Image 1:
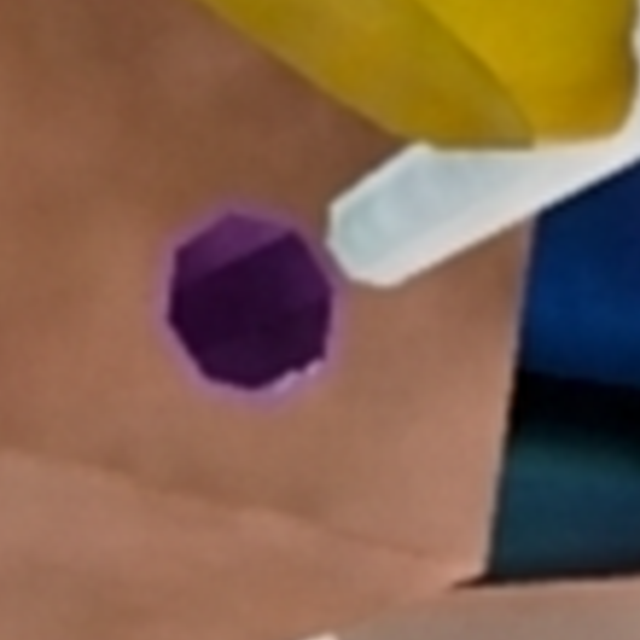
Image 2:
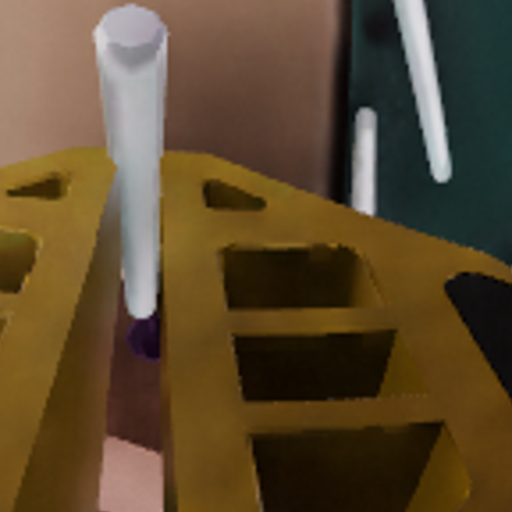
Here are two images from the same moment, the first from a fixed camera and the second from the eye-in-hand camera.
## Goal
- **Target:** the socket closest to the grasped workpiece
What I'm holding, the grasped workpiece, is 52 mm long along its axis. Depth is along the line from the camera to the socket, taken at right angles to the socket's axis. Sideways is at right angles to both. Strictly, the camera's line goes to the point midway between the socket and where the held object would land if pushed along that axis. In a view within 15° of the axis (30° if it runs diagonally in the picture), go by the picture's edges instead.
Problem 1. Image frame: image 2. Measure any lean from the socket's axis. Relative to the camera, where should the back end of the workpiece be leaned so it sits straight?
Away from the camera
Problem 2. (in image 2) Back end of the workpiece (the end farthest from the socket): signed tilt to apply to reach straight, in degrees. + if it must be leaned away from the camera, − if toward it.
2°
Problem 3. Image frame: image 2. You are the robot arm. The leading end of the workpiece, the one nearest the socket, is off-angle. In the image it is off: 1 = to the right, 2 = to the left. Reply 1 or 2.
2
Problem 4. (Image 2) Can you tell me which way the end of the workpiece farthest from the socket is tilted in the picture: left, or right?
Right
